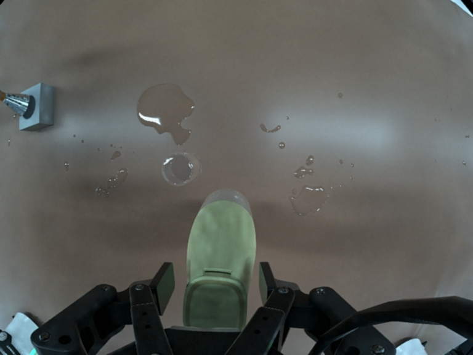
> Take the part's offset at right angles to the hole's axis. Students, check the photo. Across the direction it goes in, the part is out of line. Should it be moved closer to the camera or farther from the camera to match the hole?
Closer
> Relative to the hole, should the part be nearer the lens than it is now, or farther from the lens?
Nearer
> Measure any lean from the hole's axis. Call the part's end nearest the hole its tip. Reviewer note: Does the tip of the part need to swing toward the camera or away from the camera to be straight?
The tip needs to swing 10° away from the camera.
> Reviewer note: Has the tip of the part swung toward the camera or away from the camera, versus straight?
The tip has swung 10° toward the camera.
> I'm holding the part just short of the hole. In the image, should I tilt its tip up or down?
Up
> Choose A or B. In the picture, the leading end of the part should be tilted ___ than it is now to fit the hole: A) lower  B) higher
B
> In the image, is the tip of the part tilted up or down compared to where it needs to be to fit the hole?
down
